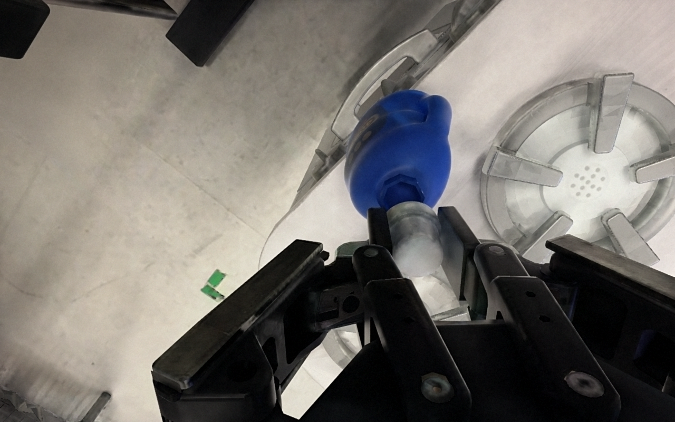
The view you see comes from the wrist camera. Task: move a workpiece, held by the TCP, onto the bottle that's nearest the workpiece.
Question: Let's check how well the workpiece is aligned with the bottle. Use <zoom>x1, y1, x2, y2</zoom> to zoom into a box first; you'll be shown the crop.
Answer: <zoom>340, 130, 480, 270</zoom>
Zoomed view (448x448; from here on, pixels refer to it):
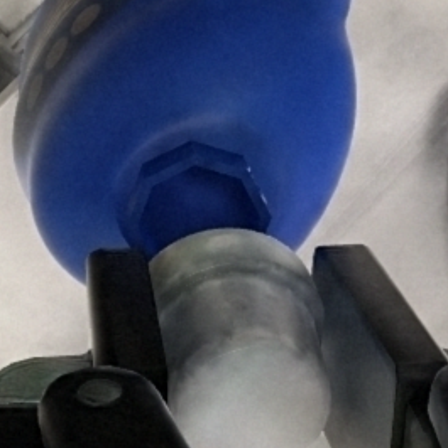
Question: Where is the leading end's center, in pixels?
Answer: (220,308)
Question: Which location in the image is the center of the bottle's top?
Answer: (198,223)
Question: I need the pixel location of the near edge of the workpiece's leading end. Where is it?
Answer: (204,227)
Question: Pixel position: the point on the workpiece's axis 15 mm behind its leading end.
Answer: (239,369)
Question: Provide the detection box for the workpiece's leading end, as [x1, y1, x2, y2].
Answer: [127, 226, 315, 385]
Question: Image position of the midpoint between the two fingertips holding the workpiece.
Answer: (224,315)
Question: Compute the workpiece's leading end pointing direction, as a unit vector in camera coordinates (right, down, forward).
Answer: [0.00, -0.47, 0.88]
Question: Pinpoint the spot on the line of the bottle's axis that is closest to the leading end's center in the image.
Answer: (204,252)
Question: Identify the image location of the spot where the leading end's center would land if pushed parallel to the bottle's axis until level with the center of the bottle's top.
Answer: (214,277)
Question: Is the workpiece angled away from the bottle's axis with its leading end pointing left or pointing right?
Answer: Left
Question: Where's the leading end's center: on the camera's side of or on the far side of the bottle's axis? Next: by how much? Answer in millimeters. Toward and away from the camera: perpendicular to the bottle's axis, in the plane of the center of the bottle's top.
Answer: 8.4 mm to the far side
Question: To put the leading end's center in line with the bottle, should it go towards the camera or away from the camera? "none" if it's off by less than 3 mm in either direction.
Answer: Towards
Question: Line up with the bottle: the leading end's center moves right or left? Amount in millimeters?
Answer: 0.6 mm left
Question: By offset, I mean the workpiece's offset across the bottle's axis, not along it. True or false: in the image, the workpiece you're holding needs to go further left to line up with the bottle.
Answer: True
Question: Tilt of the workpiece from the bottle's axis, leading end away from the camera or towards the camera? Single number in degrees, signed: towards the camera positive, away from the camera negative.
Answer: 6
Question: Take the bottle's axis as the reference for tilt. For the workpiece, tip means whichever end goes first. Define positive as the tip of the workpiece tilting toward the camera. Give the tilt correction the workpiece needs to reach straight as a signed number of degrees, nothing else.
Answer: -6
